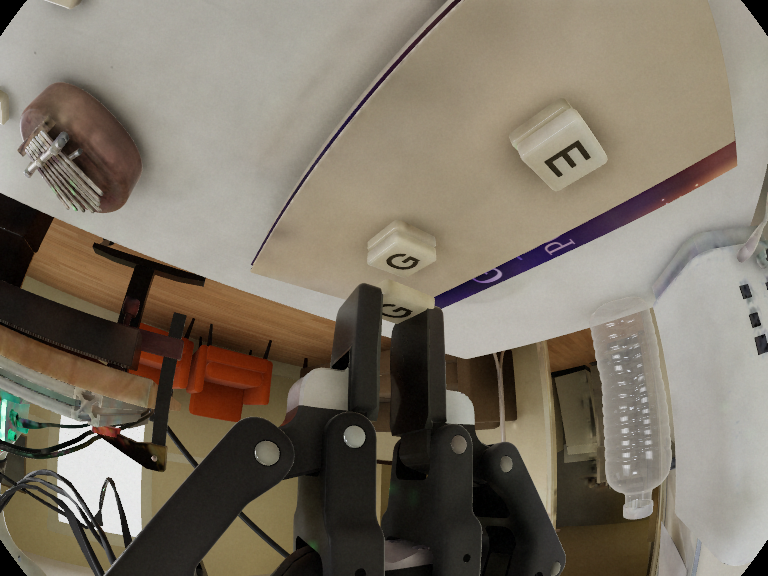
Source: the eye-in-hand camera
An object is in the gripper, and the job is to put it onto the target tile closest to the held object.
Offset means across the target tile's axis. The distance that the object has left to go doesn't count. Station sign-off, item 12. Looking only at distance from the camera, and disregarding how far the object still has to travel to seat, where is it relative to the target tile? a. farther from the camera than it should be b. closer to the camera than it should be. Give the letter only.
b
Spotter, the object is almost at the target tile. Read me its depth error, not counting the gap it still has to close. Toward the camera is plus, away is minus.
+7 mm
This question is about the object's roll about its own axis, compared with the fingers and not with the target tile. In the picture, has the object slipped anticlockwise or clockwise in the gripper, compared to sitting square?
clockwise
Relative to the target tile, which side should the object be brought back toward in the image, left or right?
Right
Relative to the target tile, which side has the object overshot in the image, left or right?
Left
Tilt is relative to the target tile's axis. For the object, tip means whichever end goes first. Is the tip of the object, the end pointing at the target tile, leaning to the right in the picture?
Yes
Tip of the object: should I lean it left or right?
Left.
